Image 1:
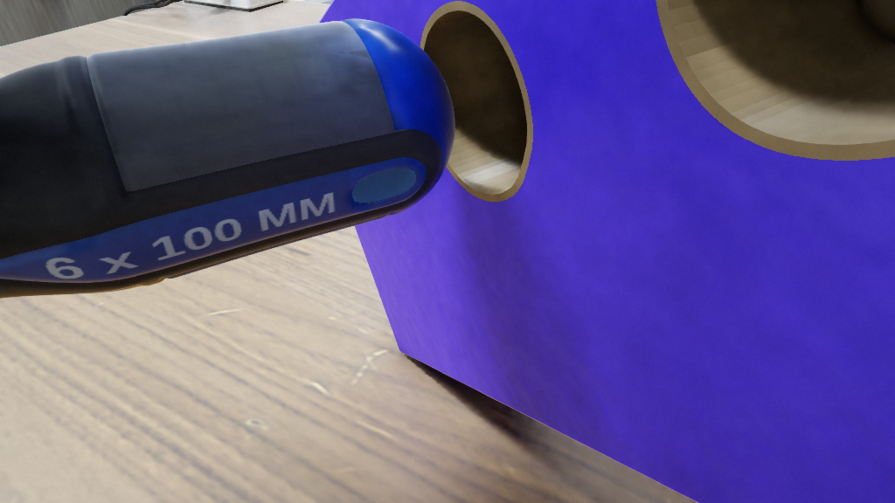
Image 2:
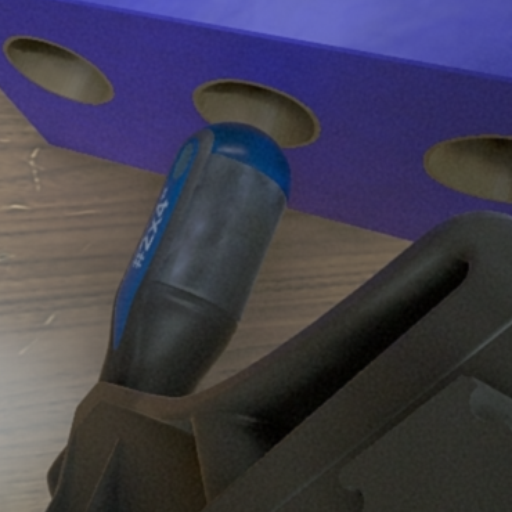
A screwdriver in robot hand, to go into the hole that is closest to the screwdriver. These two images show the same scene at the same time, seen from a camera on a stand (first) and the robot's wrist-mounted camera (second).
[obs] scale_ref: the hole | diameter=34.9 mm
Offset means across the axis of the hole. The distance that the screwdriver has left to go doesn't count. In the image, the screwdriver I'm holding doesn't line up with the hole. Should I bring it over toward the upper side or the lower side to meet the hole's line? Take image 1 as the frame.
lower
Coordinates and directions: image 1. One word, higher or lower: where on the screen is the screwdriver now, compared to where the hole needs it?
higher
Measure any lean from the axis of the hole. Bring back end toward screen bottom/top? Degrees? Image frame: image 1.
Toward screen bottom, 4°
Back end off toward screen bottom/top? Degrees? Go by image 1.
Toward screen top, 4°
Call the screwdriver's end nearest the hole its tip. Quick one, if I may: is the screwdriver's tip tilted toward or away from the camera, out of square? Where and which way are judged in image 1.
Toward
